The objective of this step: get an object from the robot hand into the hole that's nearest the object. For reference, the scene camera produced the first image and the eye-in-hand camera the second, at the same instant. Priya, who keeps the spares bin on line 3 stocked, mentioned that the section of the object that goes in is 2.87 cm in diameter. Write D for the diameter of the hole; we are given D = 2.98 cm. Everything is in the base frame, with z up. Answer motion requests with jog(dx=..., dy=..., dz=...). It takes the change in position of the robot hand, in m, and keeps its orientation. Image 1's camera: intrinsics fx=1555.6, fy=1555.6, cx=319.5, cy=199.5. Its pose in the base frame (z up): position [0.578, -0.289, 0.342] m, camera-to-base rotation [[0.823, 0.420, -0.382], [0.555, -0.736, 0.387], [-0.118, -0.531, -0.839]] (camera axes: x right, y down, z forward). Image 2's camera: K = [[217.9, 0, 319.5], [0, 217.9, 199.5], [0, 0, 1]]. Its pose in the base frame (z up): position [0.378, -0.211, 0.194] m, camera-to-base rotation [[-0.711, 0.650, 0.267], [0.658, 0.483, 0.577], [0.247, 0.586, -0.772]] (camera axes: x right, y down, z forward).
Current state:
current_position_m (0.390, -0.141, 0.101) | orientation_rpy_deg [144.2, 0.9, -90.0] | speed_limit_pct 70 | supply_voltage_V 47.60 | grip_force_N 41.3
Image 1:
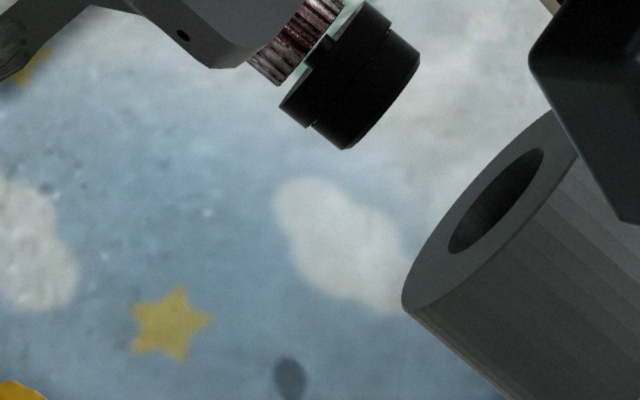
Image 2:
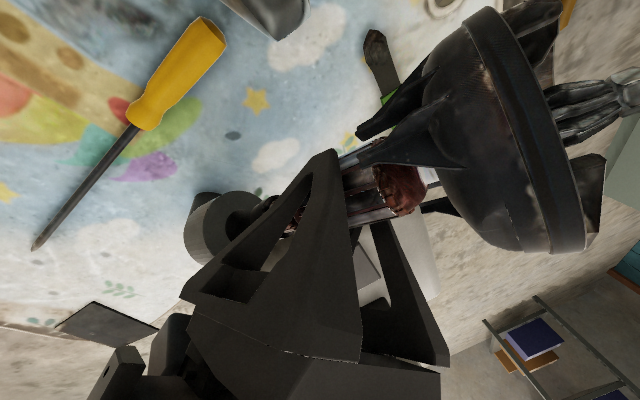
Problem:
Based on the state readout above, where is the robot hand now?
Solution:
(0.390, -0.141, 0.101)
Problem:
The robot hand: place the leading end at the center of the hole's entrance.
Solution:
jog(dx=0.026, dy=0.000, dz=-0.018)
